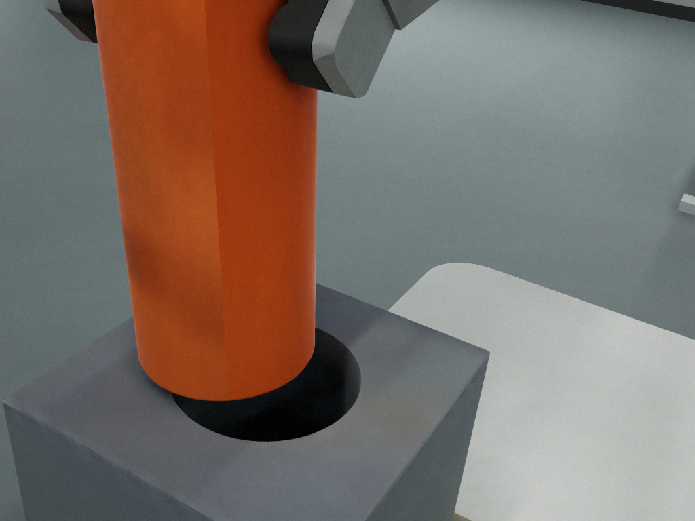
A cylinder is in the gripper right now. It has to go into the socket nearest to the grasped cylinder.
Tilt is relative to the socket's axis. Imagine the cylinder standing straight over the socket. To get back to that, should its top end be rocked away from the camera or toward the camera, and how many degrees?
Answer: Toward the camera, 2 degrees.
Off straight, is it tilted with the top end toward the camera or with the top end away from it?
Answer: Top away
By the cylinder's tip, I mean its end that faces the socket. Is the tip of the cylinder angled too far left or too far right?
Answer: Too far right
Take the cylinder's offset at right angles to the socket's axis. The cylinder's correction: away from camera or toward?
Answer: Toward the camera.
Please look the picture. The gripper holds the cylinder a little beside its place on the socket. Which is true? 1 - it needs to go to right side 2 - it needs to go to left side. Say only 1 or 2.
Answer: 1
